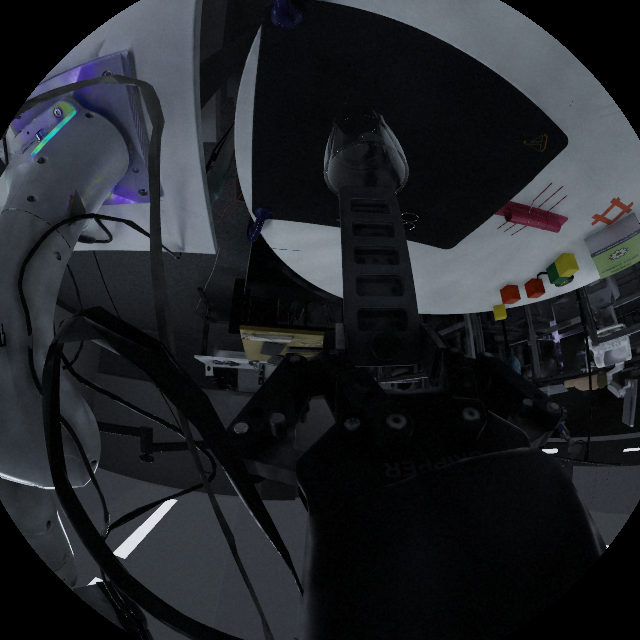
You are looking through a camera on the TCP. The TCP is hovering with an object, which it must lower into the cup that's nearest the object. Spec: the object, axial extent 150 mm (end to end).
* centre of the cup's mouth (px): (366, 175)
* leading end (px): (366, 188)
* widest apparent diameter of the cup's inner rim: 78 px
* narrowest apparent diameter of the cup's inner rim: 57 px
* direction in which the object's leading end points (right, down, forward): [0.01, -0.95, 0.31]
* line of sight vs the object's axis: 43°
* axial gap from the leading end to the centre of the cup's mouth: 17.1 mm
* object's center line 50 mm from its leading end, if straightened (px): (373, 232)
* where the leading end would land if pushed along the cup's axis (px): (364, 175)
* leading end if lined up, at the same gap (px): (368, 187)
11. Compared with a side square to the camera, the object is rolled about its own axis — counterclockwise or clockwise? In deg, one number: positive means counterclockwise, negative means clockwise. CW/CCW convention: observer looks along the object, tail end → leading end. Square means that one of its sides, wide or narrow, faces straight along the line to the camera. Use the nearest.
-14
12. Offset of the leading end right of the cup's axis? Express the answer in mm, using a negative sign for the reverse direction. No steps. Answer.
-1.5
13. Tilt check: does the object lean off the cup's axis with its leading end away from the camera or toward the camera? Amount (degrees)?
away, 1°
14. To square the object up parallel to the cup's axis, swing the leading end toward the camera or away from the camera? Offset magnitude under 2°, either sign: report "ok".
ok
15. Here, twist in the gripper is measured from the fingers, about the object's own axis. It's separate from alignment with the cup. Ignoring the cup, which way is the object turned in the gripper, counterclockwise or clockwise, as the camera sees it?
It's turned clockwise in the gripper.
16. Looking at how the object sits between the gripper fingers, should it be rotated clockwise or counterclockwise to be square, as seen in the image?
Counterclockwise
